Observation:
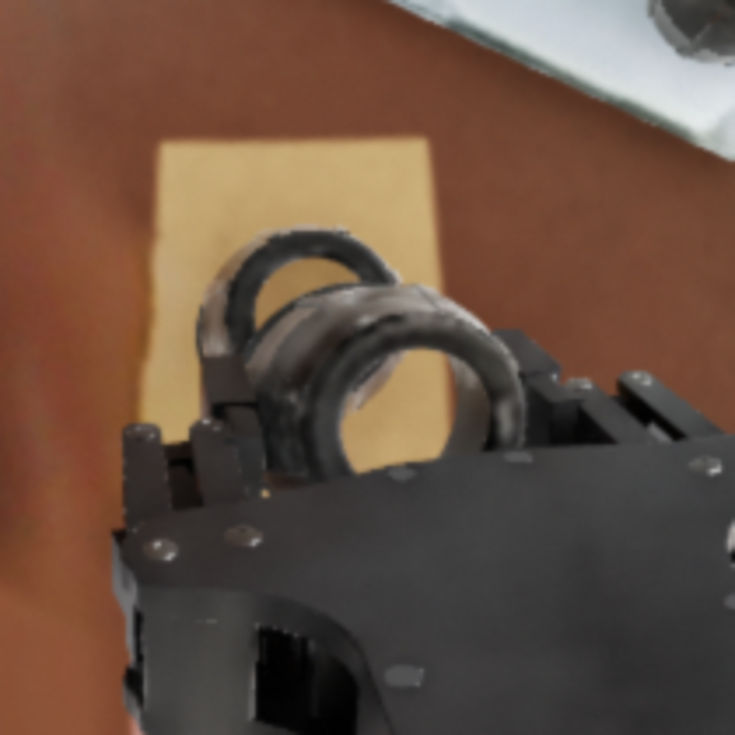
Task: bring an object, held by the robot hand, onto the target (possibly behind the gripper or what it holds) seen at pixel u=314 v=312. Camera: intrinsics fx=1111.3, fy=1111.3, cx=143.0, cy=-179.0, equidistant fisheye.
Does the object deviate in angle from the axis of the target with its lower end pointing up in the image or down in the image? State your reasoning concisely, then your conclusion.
Lower end at (354, 402)
30 mm back along its center line: (393, 415)
If it were straight, that would be at (378, 396)
The difference has a component of 20.5 px down in the image
At about 5.98 px/mm, that's 20.5 / 5.98 = 3.4 mm
Its top leans asin(3.4 / 30) = 7° that way, so its lower end points up in the image
So: up

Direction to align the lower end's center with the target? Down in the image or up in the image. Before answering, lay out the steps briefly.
Lower end at (354, 402), target at (314, 312)
Gap along the axis ≈ 6.3 mm
Pushed straight on, it lands at (350, 403)
Its miss has a component of 93.0 px down in the image
Scale that way ≈ 5.0 px/mm
Offset = 93.0 / 5.0 = 18.6 mm
So: up
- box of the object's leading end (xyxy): [229, 282, 473, 521]
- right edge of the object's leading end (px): (474, 391)
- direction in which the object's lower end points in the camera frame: [-0.03, 0.43, 0.90]
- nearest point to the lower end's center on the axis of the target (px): (317, 309)
